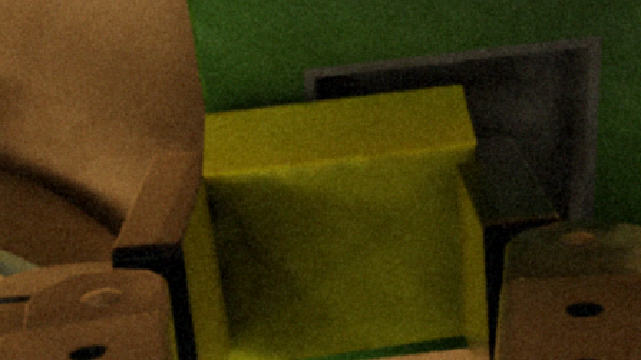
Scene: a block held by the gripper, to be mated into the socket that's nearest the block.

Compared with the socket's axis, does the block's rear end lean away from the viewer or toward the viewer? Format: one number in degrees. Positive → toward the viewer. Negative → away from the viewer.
-6
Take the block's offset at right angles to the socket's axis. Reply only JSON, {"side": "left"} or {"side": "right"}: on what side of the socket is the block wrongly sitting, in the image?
{"side": "left"}
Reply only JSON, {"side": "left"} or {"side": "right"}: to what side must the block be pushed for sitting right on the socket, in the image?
{"side": "right"}
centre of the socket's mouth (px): (453, 177)
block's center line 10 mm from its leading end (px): (341, 241)
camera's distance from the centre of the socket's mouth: 17.8 cm
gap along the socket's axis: 0.20 cm
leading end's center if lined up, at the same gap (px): (455, 184)
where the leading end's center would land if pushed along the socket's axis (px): (336, 187)
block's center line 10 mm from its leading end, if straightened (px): (340, 233)
